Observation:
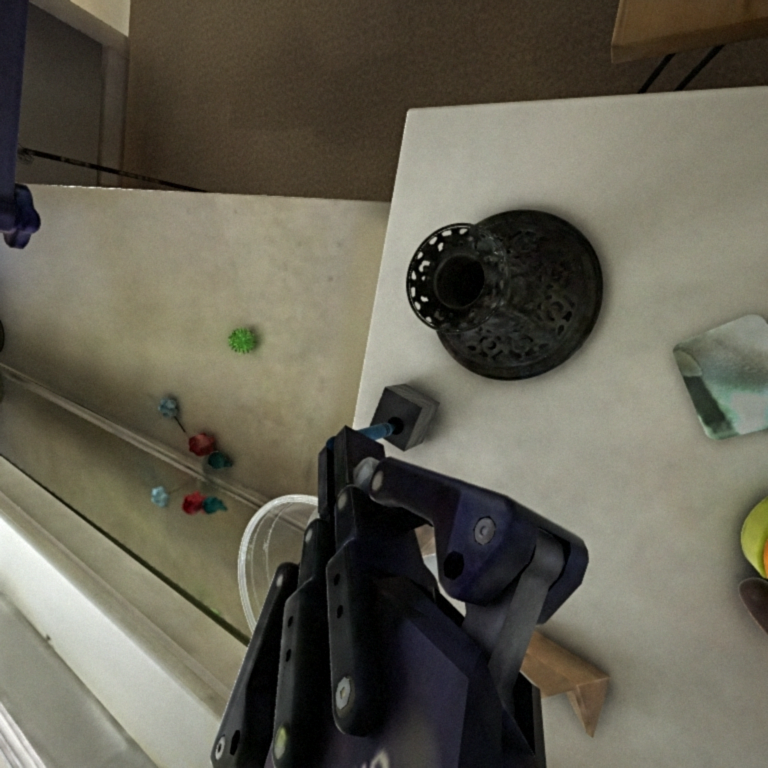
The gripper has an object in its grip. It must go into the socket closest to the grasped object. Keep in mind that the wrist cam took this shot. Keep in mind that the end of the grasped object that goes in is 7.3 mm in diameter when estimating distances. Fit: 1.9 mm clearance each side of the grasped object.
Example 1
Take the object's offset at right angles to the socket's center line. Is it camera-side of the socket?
No.
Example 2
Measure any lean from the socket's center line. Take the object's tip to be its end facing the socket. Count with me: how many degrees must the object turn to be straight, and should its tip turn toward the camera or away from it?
11 degrees, toward the camera.
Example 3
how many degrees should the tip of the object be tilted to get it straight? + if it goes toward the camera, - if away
+11°
